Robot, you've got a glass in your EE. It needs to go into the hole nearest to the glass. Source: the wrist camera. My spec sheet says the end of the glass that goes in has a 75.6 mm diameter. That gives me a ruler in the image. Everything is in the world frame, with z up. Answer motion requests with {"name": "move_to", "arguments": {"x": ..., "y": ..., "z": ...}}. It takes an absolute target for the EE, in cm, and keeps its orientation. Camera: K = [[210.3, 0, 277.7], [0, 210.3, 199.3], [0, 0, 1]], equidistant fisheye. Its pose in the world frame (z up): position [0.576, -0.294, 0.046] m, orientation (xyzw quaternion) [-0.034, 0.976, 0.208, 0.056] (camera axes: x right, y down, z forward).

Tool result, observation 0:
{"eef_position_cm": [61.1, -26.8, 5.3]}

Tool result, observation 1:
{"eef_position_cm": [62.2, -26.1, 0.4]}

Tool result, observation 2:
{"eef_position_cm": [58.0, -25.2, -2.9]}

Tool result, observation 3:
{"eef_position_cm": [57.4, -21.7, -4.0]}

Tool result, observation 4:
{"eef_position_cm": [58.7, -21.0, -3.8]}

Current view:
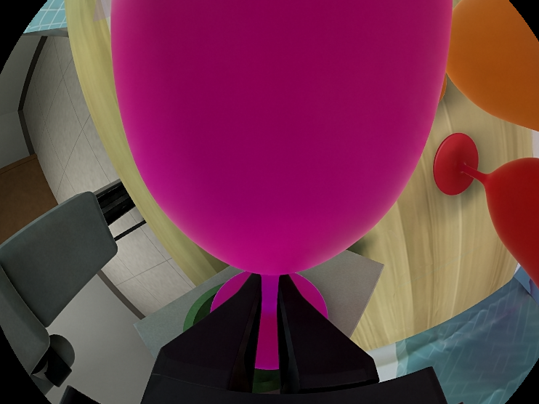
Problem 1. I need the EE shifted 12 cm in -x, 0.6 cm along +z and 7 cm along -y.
{"name": "move_to", "arguments": {"x": 46.7, "y": -28.0, "z": -3.2}}
